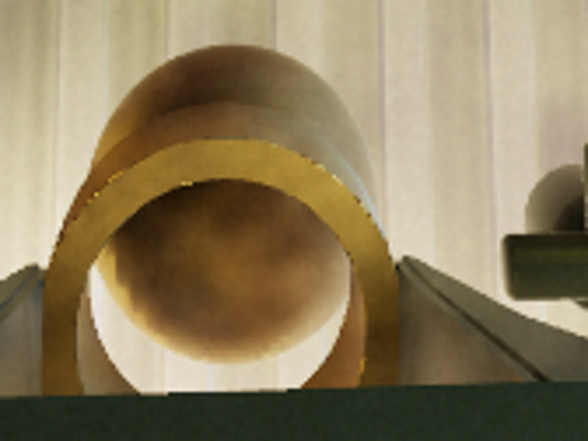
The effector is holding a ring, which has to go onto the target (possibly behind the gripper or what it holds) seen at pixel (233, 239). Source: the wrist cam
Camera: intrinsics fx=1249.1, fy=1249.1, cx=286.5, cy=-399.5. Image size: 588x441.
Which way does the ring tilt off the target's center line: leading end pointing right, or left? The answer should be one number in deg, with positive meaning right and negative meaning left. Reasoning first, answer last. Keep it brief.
Leading end at (220,277)
10 mm back along its center line: (221,311)
If it were straight, that would be at (221,306)
The difference has a component of 0.2 px right
At about 8.72 px/mm, that's 0.2 / 8.72 = 0.0 mm
Its tail end leans asin(0.0 / 10) = 0° that way
Answer: 0
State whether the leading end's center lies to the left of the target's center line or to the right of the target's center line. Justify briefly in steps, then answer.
Leading end at (220,277), target at (233,239)
Gap along the axis ≈ 2.5 mm
Pushed straight on, it lands at (220,270)
Its miss has a component of 13.5 px left
Scale that way ≈ 8.01 px/mm
Offset = 13.5 / 8.01 = 1.7 mm
Answer: left
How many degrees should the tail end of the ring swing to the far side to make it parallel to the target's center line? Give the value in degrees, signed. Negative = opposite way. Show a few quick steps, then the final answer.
If it were straight, the ring would be seen about 17° from end-on
It's seen about 20° from end-on
Its tail end leans 20 - 17 = 3° to the far side, so its leading end points to the near side
Answer: -3
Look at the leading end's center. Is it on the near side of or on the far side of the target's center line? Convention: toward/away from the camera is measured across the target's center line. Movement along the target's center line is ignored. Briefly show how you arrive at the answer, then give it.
Leading end at (220,277), target at (233,239)
Gap along the axis ≈ 2.5 mm
Pushed straight on, it lands at (220,270)
Its miss has a component of 30.1 px to the far side
Scale that way ≈ 8.65 px/mm
Offset = 30.1 / 8.65 = 3.5 mm
Answer: far side
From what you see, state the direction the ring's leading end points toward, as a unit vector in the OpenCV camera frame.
[-0.06, 0.14, 0.99]
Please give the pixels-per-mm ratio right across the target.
8.0
